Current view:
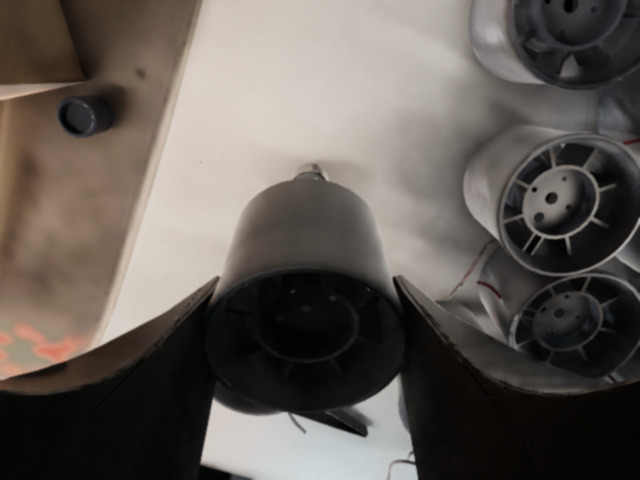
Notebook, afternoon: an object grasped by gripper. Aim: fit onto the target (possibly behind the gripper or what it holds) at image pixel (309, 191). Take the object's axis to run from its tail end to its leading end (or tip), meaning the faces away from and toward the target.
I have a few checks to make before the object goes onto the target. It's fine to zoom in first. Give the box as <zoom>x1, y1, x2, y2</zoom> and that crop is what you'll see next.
<zoom>170, 130, 430, 390</zoom>
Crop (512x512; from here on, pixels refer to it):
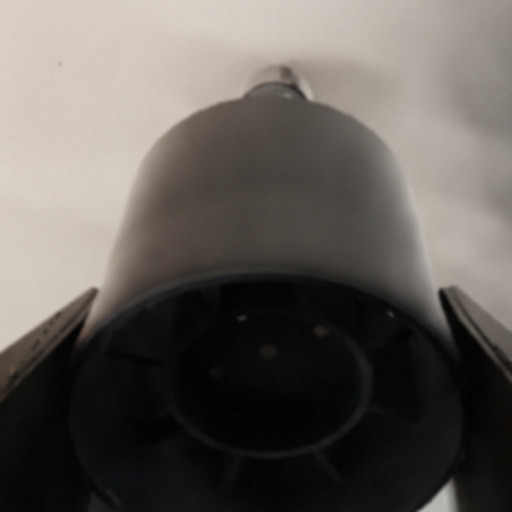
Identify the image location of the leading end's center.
(271, 223)
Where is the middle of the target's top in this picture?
(274, 121)
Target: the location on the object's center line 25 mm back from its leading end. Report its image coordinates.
(269, 312)
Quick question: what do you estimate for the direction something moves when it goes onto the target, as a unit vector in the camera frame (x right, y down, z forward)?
[-0.01, -0.35, 0.94]
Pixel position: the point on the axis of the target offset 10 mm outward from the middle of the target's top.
(274, 132)
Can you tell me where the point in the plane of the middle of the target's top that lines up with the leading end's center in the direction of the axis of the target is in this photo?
(274, 155)
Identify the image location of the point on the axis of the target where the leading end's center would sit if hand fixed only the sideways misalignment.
(271, 181)
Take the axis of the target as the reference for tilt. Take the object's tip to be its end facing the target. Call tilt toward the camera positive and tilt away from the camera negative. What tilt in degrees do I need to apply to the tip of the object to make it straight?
-14°
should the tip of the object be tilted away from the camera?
yes
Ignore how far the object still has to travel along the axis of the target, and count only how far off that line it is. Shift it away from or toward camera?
Toward
